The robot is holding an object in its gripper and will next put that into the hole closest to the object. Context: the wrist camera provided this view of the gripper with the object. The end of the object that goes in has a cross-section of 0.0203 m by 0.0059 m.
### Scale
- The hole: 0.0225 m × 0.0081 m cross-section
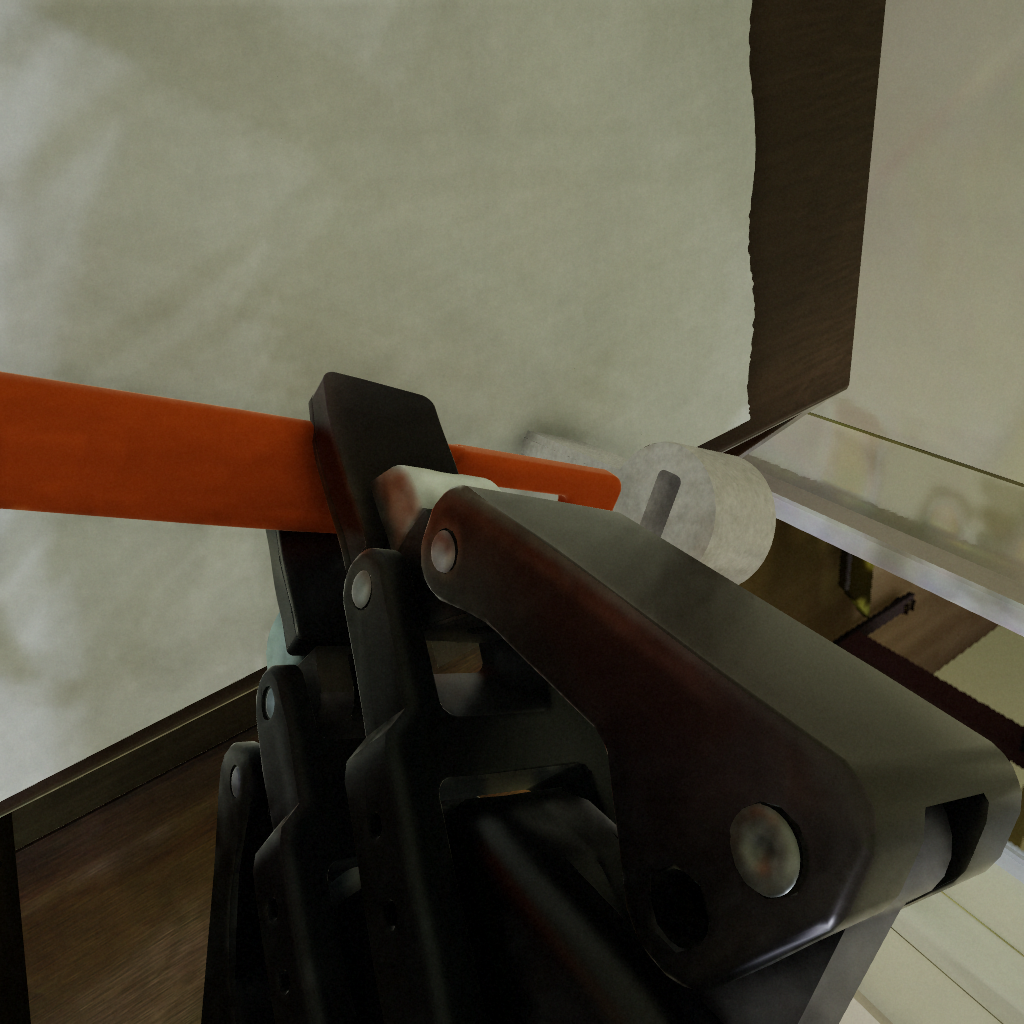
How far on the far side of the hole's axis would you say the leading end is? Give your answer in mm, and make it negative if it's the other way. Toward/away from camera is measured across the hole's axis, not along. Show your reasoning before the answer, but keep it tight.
Leading end at (604, 512), hole at (656, 514)
Gap along the axis ≈ 21.1 mm
Pushed straight in, it lands at (663, 519)
Its miss has a component of 7.8 px to the near side
Scale that way ≈ 3.01 px/mm
Offset = 7.8 / 3.01 = 2.6 mm
=> -2.6

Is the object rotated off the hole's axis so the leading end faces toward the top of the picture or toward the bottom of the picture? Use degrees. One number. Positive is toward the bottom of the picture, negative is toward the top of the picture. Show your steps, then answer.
Leading end at (604, 512)
50 mm back along its center line: (430, 493)
If it were straight, that would be at (423, 489)
The difference has a component of 2.8 px toward the bottom of the picture
At about 5.12 px/mm, that's 2.8 / 5.12 = 0.5 mm
Its tail end leans asin(0.5 / 50) = 1° that way, so its leading end points toward the top of the picture
=> -1

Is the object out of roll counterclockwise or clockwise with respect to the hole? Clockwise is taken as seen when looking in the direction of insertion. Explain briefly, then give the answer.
Across its leading end, its midline runs from (589, 546) to (619, 477)
Matched to the hole, that would run from (591, 547) to (616, 476)
So it's rolled about 5° clockwise
=> clockwise

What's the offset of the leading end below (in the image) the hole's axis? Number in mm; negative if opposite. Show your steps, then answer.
Leading end at (604, 512), hole at (656, 514)
Gap along the axis ≈ 21.1 mm
Pushed straight in, it lands at (663, 519)
Its miss has a component of 5.0 px toward the bottom of the picture
Scale that way ≈ 3.93 px/mm
Offset = 5.0 / 3.93 = 1.3 mm
=> 1.3

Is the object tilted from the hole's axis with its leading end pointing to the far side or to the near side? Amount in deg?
far side, 3°

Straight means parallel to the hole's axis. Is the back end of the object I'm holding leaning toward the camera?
Yes.
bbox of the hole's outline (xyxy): [631, 467, 682, 560]
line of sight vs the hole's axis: 42°
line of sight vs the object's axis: 42°
